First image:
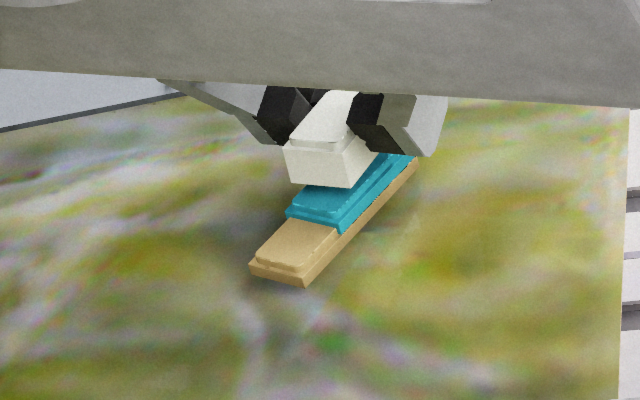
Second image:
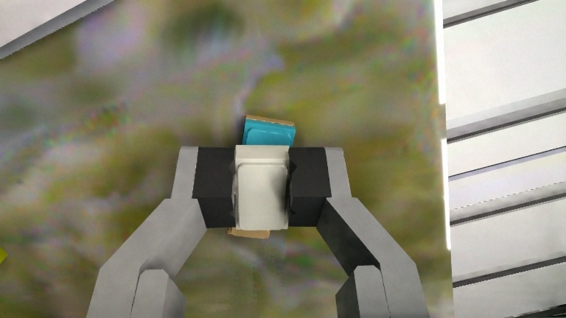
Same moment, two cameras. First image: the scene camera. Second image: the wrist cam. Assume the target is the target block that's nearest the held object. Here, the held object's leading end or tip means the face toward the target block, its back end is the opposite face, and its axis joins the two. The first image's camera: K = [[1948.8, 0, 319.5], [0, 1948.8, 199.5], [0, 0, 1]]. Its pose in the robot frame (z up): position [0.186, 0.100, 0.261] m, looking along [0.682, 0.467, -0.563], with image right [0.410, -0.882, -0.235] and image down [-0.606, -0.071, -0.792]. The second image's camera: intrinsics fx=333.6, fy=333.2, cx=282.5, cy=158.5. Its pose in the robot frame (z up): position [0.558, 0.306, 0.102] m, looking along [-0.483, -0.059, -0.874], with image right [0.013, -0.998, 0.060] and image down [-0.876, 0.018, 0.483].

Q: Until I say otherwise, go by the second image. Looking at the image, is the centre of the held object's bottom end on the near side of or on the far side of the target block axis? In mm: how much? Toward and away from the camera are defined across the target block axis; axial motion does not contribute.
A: 0.0 mm
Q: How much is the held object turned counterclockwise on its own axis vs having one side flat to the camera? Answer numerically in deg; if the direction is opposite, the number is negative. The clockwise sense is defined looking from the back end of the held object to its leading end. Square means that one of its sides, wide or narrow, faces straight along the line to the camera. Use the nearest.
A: -0.9
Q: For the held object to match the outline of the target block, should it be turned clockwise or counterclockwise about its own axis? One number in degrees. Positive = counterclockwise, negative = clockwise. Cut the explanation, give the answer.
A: -9.0
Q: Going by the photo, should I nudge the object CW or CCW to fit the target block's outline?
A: Nudge it 9.0° CW.
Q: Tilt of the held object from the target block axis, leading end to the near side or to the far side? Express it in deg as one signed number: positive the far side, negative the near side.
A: 3.2
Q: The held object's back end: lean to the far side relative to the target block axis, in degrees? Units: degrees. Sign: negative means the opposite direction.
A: -3.2
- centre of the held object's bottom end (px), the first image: [343, 157]
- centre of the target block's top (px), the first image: [347, 170]
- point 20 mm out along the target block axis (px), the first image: [327, 100]
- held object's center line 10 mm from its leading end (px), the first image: [334, 121]
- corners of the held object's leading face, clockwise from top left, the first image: [336, 127], [395, 132], [351, 188], [290, 183]
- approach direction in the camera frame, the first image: [0.23, 0.79, 0.56]
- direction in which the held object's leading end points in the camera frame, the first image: [0.21, 0.83, 0.52]
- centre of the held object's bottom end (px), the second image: [262, 179]
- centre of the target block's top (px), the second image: [262, 173]
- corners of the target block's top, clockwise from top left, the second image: [247, 128], [292, 135], [274, 212], [234, 207]
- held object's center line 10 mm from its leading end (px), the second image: [262, 196]
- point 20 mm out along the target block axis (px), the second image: [262, 211]
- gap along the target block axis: 3.8 mm
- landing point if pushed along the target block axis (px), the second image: [261, 173]
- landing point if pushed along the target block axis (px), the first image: [347, 170]
